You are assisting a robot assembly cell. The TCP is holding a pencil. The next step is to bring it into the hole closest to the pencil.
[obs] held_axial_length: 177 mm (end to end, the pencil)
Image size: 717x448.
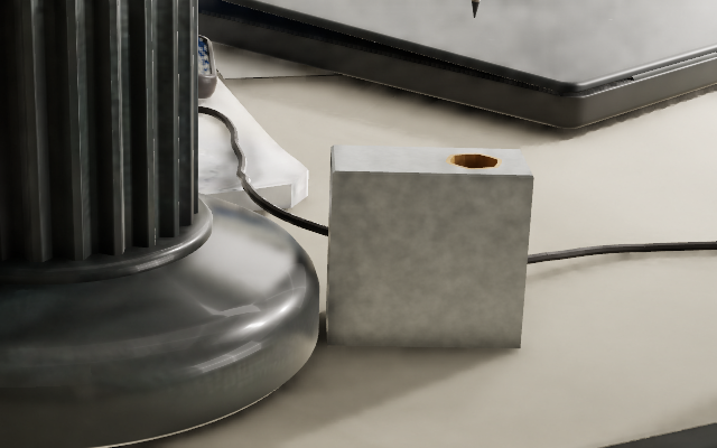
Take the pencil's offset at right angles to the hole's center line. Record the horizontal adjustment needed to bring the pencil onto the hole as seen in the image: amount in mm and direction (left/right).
2 mm right
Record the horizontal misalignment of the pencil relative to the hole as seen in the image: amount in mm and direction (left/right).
2 mm left
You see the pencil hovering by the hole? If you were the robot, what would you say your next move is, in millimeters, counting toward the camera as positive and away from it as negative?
-7 mm
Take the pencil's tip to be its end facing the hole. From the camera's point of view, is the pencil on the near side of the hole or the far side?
The near side.
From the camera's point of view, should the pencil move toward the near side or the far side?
Toward the far side.
